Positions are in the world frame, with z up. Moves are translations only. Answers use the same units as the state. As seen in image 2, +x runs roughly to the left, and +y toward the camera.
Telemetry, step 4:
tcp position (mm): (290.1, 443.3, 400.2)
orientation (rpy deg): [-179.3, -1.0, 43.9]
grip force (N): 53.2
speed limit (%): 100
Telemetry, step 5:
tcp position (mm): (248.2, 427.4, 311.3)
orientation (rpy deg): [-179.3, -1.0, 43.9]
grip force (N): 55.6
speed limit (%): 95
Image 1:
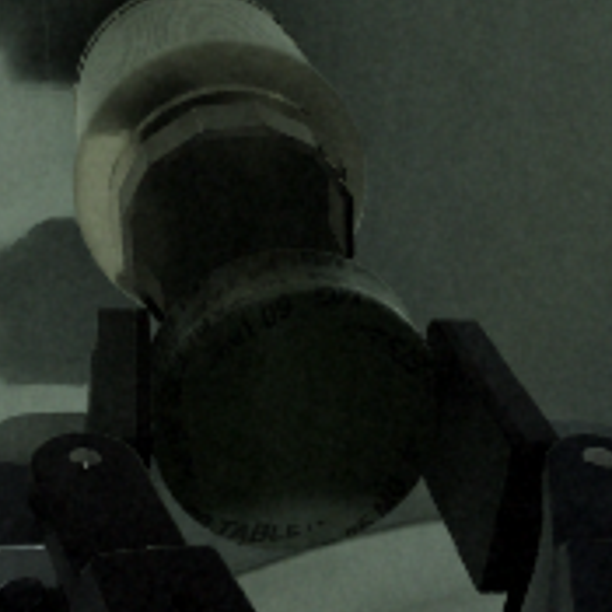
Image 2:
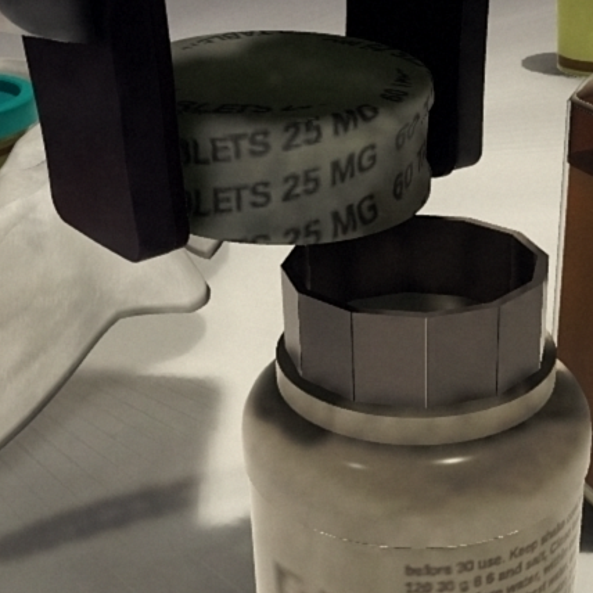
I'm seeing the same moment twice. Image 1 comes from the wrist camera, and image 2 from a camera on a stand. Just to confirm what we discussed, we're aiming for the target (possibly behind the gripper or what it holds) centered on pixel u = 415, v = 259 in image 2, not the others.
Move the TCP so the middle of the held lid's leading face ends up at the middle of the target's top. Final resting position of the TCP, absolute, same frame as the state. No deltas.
(230.3, 435.7, 304.2)
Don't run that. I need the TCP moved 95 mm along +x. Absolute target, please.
(343.2, 427.4, 311.3)
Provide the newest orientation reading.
[-179.3, -1.0, 43.9]
